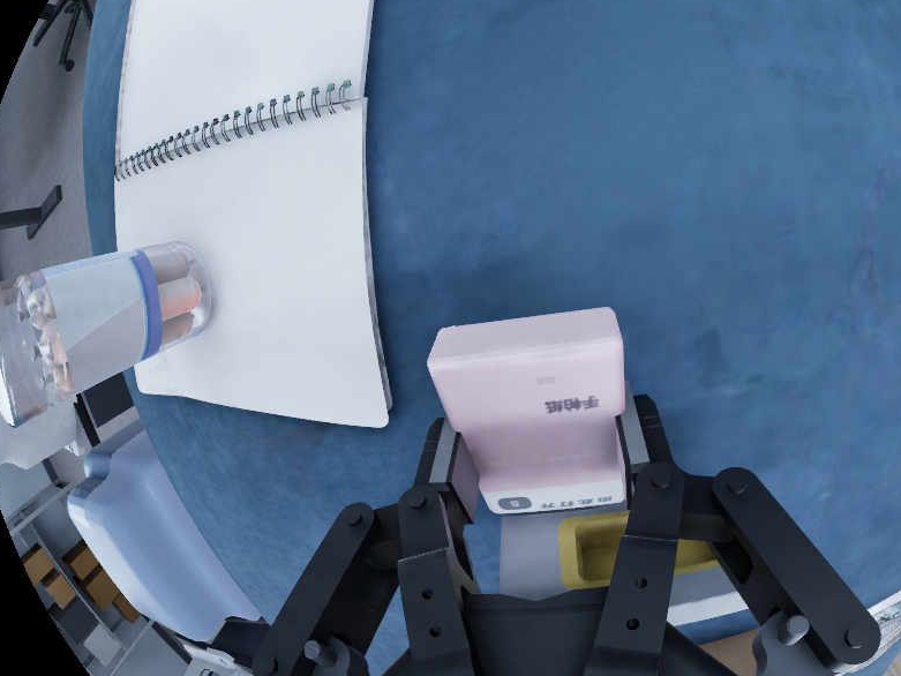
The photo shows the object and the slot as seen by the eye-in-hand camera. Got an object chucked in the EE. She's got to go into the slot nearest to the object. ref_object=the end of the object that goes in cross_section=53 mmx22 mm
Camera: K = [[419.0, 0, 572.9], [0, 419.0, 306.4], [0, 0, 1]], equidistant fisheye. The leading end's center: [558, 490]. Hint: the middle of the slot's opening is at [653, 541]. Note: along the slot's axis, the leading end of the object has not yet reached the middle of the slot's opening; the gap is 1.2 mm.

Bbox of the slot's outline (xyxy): [574, 499, 735, 582]
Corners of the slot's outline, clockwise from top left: [574, 523], [718, 499], [735, 555], [578, 582]
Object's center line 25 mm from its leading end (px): [547, 449]
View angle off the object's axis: 36.3 degrees
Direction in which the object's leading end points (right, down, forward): [0.12, 0.86, 0.49]
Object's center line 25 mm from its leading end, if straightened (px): [548, 454]
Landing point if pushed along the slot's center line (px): [558, 491]
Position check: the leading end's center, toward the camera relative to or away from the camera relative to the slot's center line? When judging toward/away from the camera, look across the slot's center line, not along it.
Away
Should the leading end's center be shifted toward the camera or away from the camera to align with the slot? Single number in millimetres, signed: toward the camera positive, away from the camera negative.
26.9
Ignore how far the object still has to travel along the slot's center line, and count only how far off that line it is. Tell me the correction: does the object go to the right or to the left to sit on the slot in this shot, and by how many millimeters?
To the right, 32.7 millimeters
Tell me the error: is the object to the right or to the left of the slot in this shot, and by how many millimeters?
To the left, 32.7 millimeters
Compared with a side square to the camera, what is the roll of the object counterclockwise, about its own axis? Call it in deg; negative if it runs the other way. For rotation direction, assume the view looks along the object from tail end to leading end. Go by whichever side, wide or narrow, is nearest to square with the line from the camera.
-9.8
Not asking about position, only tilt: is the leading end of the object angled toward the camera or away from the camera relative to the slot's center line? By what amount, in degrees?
5.1 degrees toward
